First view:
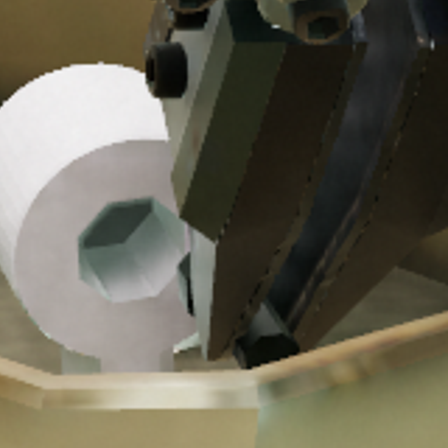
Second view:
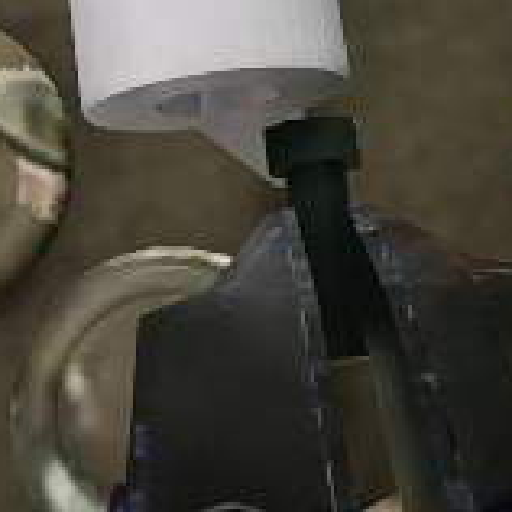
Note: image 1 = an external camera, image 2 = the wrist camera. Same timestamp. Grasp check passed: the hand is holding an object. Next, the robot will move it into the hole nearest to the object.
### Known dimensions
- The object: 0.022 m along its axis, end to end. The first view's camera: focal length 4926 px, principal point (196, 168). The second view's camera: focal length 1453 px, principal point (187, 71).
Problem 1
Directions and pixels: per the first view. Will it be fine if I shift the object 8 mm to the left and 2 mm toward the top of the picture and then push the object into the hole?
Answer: Yes. It's already straight, so go ahead.
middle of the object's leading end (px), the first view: (218, 275)
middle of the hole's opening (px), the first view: (132, 250)
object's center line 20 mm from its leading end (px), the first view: (268, 354)
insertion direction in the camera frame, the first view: [-0.26, -0.40, 0.88]
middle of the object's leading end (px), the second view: (310, 127)
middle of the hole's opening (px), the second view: (216, 101)
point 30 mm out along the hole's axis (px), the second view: (260, 431)
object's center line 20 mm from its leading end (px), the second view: (337, 343)
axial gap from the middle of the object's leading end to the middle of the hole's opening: 3 mm
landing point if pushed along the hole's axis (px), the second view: (305, 92)
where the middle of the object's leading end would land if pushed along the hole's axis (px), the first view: (209, 262)

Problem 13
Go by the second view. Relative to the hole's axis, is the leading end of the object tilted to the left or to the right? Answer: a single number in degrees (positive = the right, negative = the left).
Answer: 2
